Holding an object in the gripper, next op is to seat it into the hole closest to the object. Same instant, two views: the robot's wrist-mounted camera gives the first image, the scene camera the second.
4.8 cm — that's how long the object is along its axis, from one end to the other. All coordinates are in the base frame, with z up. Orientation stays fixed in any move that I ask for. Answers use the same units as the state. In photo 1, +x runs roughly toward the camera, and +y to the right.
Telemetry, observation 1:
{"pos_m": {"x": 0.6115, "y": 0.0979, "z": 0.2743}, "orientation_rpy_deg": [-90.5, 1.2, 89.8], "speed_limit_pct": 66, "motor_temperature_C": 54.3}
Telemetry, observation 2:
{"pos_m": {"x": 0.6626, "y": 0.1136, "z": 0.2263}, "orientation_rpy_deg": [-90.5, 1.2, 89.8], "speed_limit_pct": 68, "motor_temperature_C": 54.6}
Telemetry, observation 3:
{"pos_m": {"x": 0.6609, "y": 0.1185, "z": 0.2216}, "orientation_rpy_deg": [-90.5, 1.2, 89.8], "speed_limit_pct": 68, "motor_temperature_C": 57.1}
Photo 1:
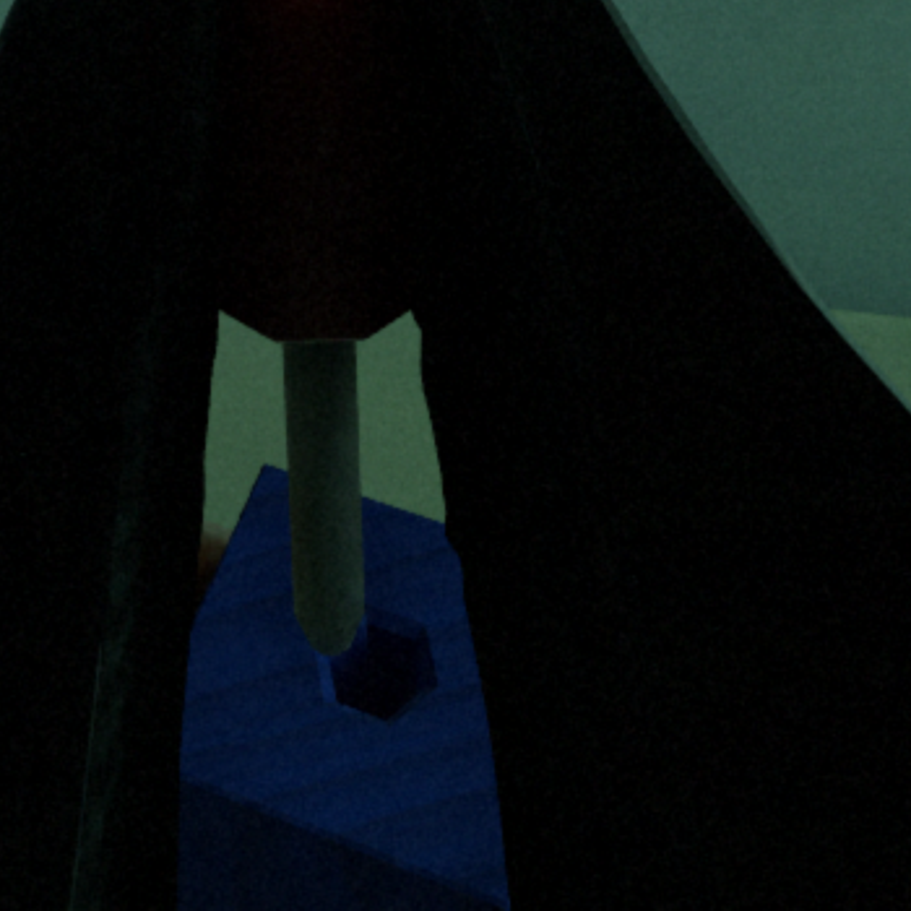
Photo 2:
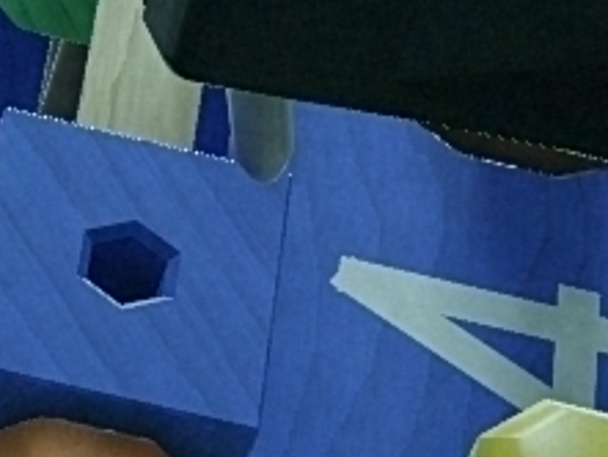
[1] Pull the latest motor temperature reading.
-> 57.1 C
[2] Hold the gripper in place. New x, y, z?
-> {"x": 0.6609, "y": 0.1185, "z": 0.2216}
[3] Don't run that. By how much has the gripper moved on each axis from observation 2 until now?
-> {"x": -0.0017, "y": 0.0049, "z": -0.0047}
